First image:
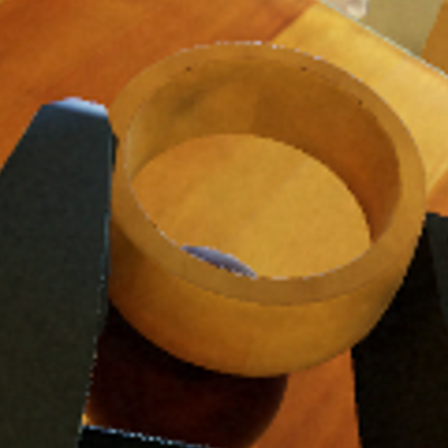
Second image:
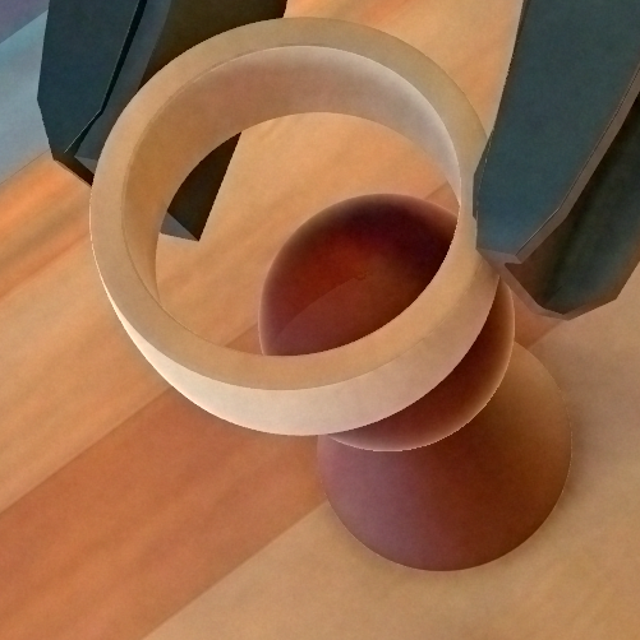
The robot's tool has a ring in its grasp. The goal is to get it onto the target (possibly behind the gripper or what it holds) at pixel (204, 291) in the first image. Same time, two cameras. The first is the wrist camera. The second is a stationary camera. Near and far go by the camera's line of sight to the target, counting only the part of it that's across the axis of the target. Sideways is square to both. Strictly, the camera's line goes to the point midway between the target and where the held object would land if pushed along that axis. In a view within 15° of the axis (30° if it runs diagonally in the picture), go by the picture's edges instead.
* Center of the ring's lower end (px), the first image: (245, 233)
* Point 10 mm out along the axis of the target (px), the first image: (219, 246)
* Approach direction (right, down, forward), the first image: [-0.22, 0.75, 0.62]
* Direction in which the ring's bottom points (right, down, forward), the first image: [-0.16, 0.74, 0.66]
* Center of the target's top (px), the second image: (363, 274)
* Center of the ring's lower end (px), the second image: (310, 253)
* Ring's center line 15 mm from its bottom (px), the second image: (291, 195)
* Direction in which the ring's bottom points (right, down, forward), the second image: [0.11, 0.39, 0.92]
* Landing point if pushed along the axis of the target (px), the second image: (328, 286)
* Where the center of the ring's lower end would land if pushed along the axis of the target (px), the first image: (230, 279)
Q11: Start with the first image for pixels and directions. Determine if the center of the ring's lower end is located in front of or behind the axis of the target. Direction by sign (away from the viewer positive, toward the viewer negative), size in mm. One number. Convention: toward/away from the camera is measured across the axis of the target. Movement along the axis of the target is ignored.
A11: 3.3
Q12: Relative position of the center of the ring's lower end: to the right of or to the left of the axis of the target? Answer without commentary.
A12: Right
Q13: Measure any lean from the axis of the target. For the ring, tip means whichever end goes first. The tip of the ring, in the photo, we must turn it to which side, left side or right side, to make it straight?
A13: left
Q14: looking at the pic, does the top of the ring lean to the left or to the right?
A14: left
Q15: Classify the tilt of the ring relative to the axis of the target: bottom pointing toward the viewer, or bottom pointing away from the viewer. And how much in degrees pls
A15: Away, 3°
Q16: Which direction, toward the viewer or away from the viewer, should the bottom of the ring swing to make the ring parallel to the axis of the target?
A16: Toward
